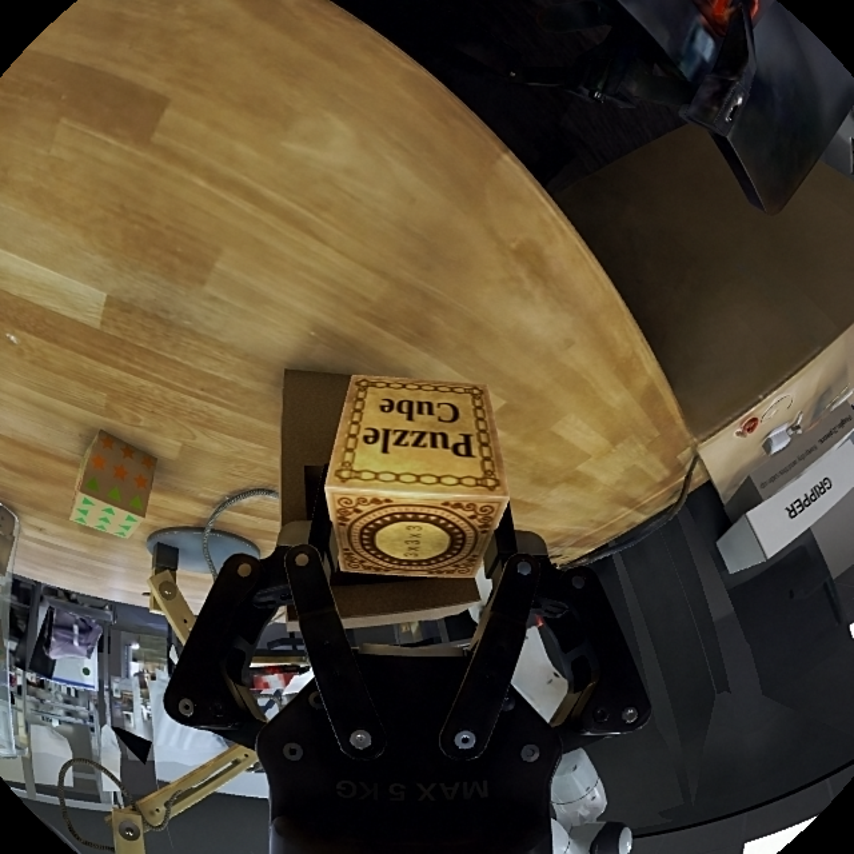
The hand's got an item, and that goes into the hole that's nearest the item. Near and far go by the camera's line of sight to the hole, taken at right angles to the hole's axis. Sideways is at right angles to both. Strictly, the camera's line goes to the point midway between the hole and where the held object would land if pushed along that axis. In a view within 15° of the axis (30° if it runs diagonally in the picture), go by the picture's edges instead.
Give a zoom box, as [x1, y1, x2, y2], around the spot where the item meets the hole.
[210, 310, 510, 610]
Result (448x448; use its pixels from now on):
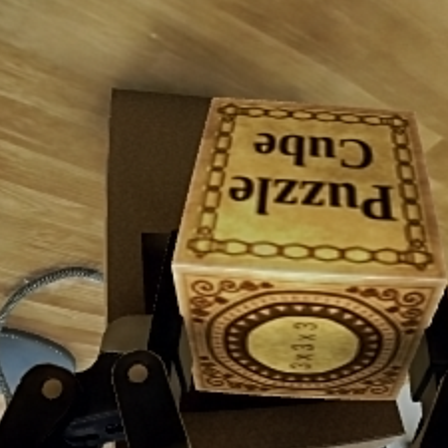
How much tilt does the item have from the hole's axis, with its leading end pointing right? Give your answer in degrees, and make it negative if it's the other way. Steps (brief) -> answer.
Leading end at (299, 311)
50 mm back along its center line: (310, 198)
If it were straight, that would be at (362, 220)
The difference has a component of 55.3 px left
At about 4.05 px/mm, that's 55.3 / 4.05 = 13.7 mm
Its tail end leans asin(13.7 / 50) = 16° that way, so its leading end points right
So: 16
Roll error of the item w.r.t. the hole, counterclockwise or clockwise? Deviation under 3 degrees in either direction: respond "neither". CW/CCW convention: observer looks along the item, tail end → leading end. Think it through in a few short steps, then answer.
Across its leading end, its midline runs from (207, 305) to (389, 315)
Matched to the hole, that would run from (207, 324) to (385, 297)
So it's rolled about 14° clockwise
So: Clockwise
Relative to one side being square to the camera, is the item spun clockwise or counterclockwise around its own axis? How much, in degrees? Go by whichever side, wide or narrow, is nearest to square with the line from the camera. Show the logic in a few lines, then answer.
Across its leading end, its midline runs from (207, 305) to (389, 315)
Square to the camera, that would run from (208, 301) to (389, 319)
So it's rolled about 3° counterclockwise
So: 3 degrees counterclockwise
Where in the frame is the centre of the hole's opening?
(238, 316)
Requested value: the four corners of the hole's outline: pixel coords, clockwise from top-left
(141, 232), (306, 237), (345, 399), (153, 413)
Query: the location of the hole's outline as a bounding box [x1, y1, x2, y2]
[141, 232, 345, 413]
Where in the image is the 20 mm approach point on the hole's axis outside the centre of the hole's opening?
(253, 286)
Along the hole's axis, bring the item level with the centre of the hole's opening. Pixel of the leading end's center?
(288, 326)
